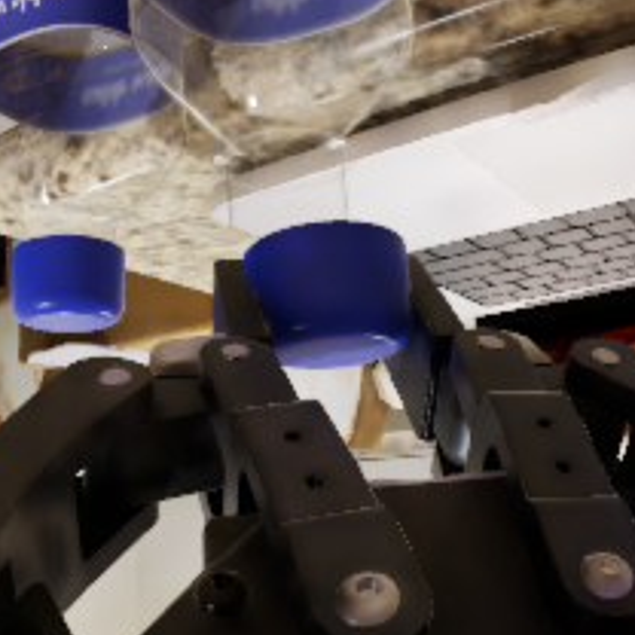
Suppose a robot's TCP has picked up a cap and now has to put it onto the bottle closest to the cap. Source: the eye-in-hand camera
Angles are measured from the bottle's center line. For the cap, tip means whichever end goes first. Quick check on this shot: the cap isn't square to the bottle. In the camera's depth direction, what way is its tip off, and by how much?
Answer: Away from the camera, 4°

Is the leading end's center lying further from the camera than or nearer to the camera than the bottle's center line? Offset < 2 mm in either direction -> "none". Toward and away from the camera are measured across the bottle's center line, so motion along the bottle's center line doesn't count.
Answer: nearer

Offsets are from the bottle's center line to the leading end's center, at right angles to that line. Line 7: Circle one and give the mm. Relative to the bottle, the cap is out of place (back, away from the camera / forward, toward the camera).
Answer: Forward, toward the camera, 13.9 mm
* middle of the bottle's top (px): (289, 223)
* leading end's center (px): (324, 252)
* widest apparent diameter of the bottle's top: 118 px
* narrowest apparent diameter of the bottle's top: 39 px
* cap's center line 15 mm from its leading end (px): (331, 327)
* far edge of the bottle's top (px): (291, 242)
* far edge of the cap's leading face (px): (325, 280)
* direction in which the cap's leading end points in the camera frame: [-0.02, -0.95, 0.30]

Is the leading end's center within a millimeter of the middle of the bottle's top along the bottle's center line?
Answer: no
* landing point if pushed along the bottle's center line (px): (320, 197)
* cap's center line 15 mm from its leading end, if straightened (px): (329, 329)
